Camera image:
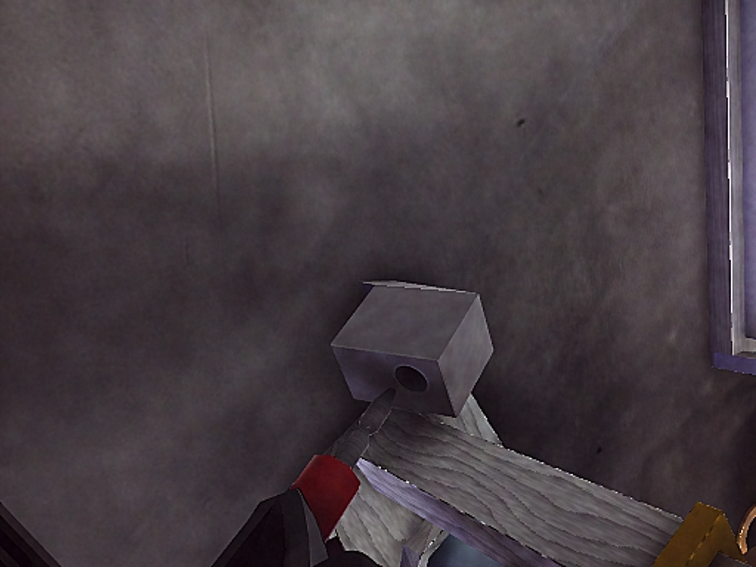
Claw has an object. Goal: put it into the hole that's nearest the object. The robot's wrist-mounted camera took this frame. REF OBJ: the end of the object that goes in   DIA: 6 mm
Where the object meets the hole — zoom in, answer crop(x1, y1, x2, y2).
crop(310, 330, 460, 480)
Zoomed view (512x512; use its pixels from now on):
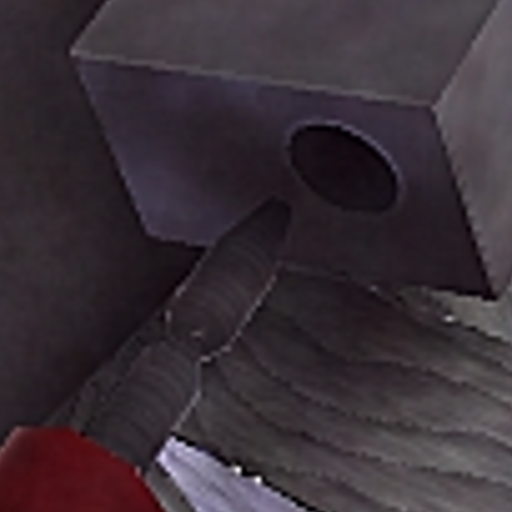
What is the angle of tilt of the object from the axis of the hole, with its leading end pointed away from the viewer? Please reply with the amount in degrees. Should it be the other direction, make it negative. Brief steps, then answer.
If it were straight, the object would be seen about 56° from end-on
It's seen about 54° from end-on
Its tail end leans 56 - 54 = 2° toward the viewer, so its leading end points away from the viewer
Final answer: 2
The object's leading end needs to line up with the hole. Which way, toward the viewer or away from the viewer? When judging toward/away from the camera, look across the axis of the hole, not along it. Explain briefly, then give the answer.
Leading end at [280, 207], hole at [342, 169]
Gap along the axis ≈ 1.3 mm
Pushed straight in, it lands at [287, 196]
Its miss has a component of 53.0 px away from the viewer
Scale that way ≈ 6.81 px/mm
Offset = 53.0 / 6.81 = 7.8 mm
Final answer: Toward
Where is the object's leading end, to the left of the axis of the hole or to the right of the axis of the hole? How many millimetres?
2.8 mm left
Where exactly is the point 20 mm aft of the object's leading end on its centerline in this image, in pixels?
[166, 375]
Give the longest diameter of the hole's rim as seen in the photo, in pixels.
123
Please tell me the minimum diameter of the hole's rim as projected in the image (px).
71
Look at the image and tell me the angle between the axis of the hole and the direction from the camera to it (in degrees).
55
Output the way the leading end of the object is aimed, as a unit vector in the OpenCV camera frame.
[0.47, -0.58, 0.67]
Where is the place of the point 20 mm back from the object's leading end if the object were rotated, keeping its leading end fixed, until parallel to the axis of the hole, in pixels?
[168, 382]
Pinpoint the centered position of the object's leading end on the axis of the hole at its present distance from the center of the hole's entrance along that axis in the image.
[336, 180]
